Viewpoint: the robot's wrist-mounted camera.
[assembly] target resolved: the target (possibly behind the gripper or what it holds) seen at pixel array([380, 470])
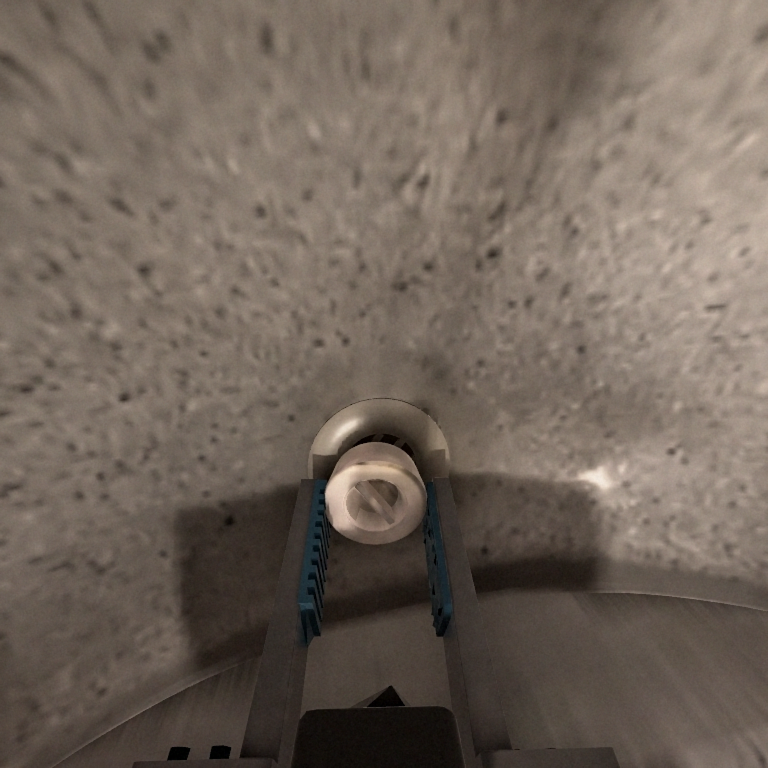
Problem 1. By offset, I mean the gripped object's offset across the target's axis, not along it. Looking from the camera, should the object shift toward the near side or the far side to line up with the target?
Far side
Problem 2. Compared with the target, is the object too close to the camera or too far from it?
Too close
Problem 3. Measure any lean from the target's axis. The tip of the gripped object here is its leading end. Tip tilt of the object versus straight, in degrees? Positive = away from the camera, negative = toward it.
-9°
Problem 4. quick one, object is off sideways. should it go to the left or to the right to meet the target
to the right
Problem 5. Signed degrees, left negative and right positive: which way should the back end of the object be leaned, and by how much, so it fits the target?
+6°
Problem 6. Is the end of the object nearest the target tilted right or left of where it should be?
right
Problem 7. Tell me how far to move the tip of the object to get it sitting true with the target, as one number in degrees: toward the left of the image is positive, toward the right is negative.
6°
